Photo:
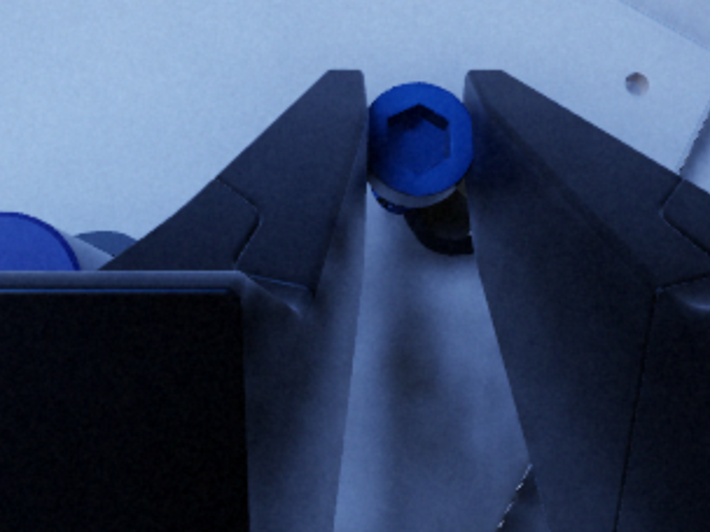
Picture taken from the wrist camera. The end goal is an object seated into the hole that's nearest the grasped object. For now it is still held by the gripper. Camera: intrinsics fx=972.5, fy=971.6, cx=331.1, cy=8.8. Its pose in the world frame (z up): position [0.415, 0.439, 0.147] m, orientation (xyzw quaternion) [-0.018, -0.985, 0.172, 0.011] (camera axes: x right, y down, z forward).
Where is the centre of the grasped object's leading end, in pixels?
(399, 183)
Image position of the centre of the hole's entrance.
(451, 206)
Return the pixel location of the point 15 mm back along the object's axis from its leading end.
(408, 161)
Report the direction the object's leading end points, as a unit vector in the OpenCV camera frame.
[-0.01, 0.34, 0.94]
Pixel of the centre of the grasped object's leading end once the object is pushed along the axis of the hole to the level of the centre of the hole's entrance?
(399, 185)
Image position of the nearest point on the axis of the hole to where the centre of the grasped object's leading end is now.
(452, 205)
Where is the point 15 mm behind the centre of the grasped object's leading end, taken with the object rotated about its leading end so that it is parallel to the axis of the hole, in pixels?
(410, 162)
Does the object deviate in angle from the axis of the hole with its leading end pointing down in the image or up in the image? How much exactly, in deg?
0°
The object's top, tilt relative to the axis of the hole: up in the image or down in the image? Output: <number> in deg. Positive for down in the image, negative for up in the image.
0
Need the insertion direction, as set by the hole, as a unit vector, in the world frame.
[0.00, 0.00, -1.00]
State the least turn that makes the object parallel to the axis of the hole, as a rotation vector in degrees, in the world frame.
[0, -1, 0]
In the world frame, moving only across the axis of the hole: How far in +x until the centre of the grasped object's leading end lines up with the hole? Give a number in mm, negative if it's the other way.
-7
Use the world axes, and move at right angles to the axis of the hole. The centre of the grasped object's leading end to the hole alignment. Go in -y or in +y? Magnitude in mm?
3 mm +y
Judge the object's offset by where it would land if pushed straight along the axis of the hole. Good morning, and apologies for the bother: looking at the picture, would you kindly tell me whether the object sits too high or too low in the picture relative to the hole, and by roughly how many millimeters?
Too high, by 3 mm
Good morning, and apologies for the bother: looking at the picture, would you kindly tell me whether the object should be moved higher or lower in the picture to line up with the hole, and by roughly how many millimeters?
Lower, by 3 mm
